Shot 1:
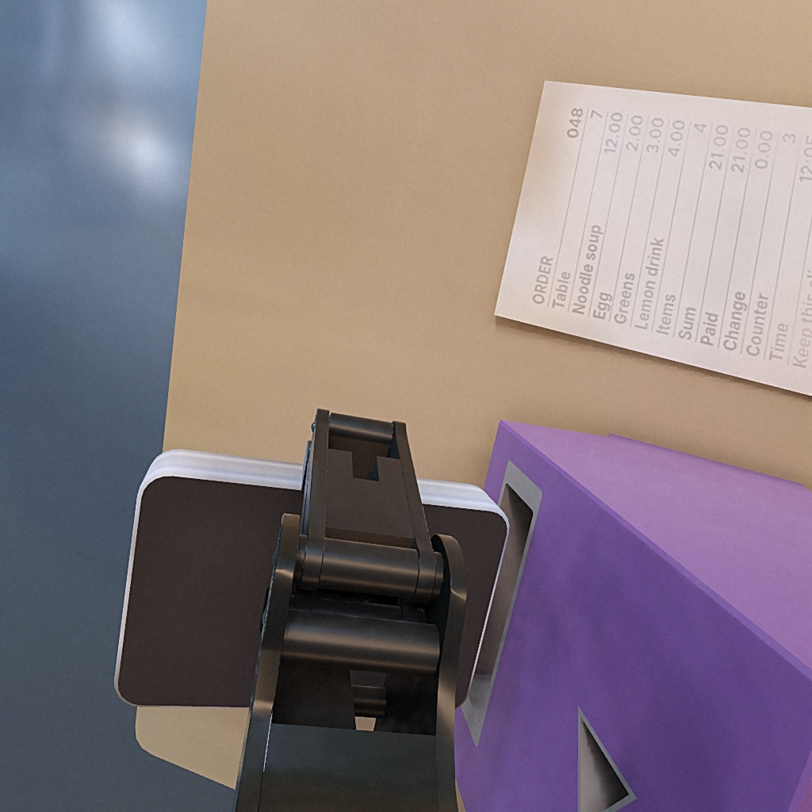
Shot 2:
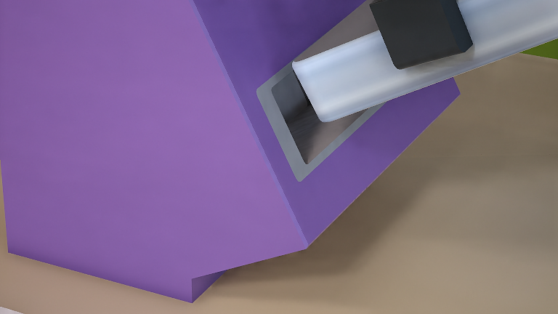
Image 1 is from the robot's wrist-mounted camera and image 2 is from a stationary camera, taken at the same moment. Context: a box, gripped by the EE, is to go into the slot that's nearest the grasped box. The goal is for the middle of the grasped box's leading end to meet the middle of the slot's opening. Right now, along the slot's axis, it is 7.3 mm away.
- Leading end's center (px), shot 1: [478, 598]
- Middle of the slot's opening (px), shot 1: [493, 600]
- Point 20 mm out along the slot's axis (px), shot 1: [426, 593]
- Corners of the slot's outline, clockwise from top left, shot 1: [506, 481], [534, 511], [479, 723], [459, 673]
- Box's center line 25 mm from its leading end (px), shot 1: [390, 592]
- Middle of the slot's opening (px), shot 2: [341, 81]
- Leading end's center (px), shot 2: [346, 56]
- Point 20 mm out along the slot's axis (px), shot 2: [402, 61]
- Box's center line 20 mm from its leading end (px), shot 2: [407, 32]
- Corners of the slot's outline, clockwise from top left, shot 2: [269, 89], [374, 3], [405, 74], [305, 166]
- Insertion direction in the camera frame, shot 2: [-0.79, 0.23, 0.57]
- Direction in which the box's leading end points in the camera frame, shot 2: [-0.77, 0.28, 0.58]
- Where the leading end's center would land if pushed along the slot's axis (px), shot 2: [324, 63]
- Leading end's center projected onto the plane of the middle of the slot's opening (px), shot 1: [503, 601]
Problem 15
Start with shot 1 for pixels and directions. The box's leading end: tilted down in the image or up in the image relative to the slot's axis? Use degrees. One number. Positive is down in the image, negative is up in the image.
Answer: -1.2
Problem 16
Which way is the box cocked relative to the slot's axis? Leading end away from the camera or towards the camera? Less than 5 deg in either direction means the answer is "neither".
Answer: neither
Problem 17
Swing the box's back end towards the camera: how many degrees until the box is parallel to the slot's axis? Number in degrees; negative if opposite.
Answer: -2.5
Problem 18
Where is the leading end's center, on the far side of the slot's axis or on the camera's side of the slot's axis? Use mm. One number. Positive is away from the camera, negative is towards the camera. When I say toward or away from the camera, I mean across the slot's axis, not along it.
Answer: -8
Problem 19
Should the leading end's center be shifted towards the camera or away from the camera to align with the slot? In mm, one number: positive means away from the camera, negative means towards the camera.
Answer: 8
